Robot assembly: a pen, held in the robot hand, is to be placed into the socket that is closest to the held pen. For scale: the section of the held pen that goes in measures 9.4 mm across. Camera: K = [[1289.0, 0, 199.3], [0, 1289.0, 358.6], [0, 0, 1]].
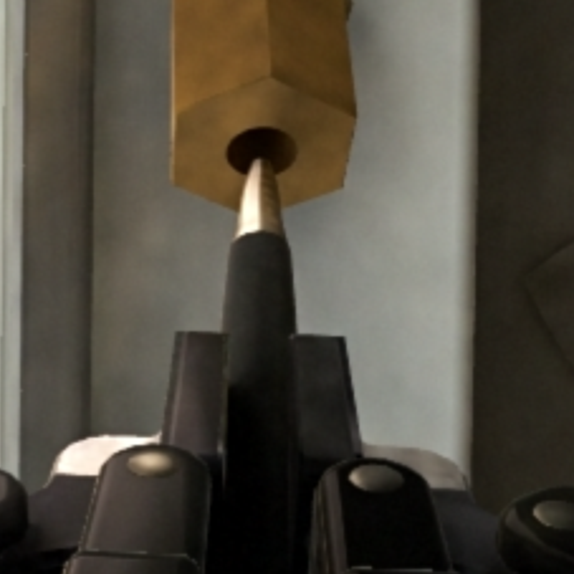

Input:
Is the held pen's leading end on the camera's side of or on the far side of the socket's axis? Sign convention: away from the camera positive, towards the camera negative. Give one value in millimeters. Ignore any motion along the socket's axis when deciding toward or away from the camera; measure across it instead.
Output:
+2
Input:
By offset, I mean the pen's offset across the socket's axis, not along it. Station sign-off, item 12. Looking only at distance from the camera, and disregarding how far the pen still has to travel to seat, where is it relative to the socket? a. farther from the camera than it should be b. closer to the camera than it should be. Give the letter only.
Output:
a
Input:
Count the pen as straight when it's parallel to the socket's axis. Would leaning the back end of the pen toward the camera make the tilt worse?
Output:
Yes
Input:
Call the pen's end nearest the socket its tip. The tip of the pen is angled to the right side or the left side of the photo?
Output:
It is angled to the right side.
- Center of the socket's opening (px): (261,152)
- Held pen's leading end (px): (261,165)
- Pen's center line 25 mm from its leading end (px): (259,260)
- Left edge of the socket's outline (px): (226,155)
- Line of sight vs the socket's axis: 46°
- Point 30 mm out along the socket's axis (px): (269,290)
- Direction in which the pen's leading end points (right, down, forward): [0.04, -0.71, 0.70]
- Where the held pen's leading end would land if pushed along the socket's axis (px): (260,159)
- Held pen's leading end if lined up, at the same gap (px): (262,158)
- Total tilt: 10°
